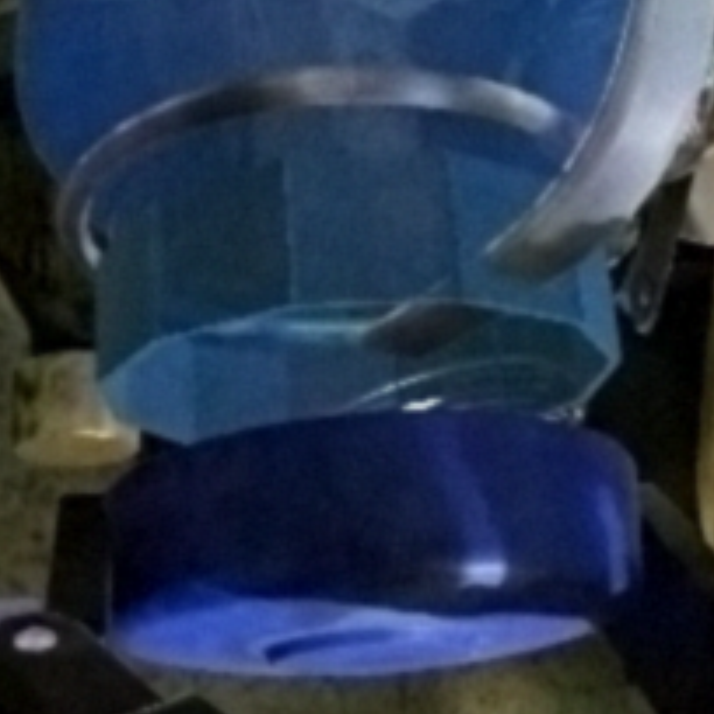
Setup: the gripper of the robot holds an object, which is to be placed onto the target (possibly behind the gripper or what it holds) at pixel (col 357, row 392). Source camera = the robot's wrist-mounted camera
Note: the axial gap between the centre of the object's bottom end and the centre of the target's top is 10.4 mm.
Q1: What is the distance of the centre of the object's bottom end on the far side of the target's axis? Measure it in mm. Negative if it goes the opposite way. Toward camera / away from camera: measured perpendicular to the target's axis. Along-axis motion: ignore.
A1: 15
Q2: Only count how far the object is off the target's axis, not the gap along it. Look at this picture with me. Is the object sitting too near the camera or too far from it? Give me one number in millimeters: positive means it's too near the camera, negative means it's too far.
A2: -15 mm
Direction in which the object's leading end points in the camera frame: [0.00, -0.94, 0.35]
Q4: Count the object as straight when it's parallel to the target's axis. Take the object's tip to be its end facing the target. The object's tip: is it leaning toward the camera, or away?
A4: away
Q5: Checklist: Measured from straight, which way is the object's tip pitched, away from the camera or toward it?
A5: The tip is pitched 4.7° away from the camera.
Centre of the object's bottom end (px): [371, 494]
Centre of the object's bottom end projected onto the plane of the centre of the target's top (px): [366, 421]
